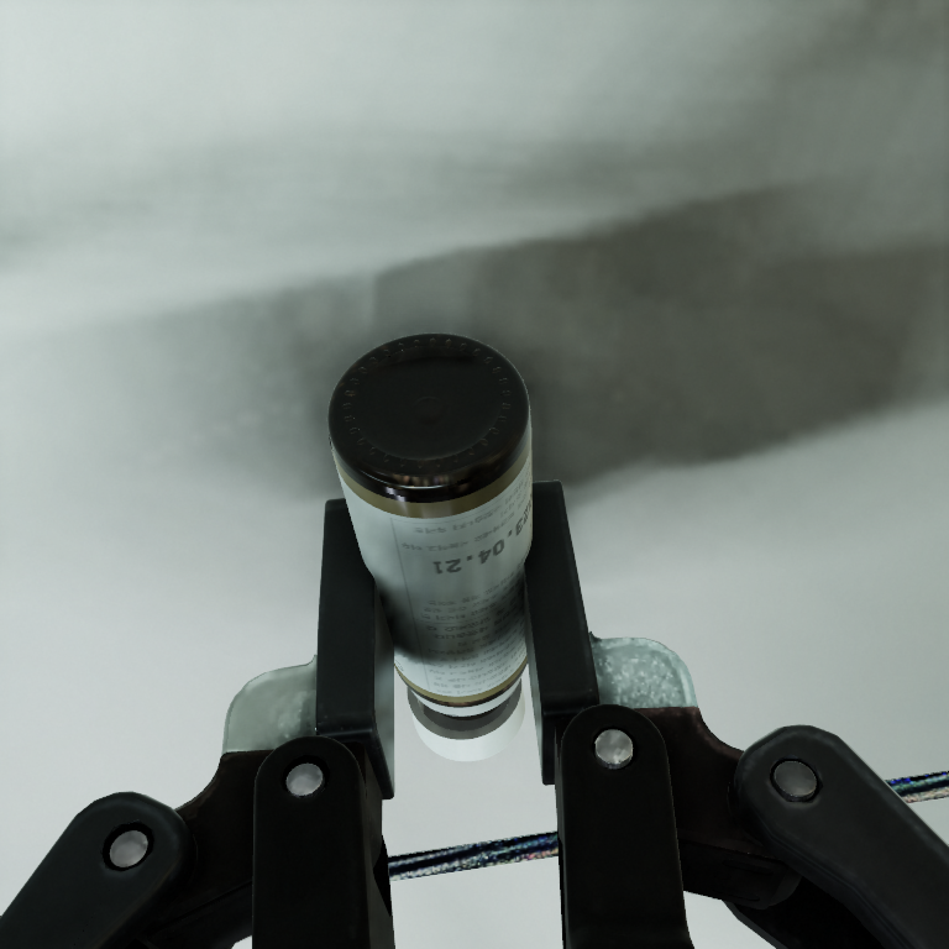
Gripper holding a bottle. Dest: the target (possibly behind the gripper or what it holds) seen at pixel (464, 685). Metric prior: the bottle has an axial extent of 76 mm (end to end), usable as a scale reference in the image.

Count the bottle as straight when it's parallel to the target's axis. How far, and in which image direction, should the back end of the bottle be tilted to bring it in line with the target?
2° to the left
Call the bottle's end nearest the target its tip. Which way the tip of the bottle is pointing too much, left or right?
It points too much to the left.
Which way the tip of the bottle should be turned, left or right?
It should be turned to the right.
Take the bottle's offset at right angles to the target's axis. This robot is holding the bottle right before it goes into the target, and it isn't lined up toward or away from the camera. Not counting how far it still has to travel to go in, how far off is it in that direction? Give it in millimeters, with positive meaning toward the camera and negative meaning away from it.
+1.6 mm
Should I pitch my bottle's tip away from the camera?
No.
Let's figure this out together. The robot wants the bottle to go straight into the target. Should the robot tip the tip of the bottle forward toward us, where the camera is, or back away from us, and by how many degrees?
Forward toward us, 5 degrees.
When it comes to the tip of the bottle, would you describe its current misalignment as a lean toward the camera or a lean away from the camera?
Away
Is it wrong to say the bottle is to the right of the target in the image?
No
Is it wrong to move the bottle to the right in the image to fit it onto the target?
Yes
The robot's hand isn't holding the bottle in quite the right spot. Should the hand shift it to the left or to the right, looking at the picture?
It should shift it to the left.
